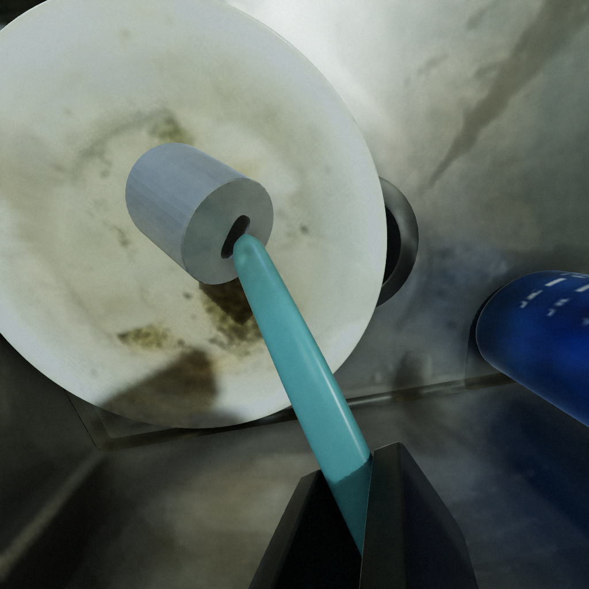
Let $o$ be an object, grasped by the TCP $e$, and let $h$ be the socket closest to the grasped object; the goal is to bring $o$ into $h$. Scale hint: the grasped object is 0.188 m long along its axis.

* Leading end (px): (240, 239)
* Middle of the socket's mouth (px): (235, 238)
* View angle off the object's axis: 48°
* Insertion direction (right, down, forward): [-0.76, -0.56, 0.32]
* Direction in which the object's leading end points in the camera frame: [-0.43, -0.81, 0.40]
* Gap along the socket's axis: 2.4 mm
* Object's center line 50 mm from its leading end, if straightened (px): (343, 311)
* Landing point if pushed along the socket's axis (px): (236, 236)
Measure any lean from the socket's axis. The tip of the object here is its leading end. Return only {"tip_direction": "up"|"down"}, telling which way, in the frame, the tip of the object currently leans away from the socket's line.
{"tip_direction": "up"}
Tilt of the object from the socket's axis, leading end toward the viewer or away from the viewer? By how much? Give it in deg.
Away, 9°
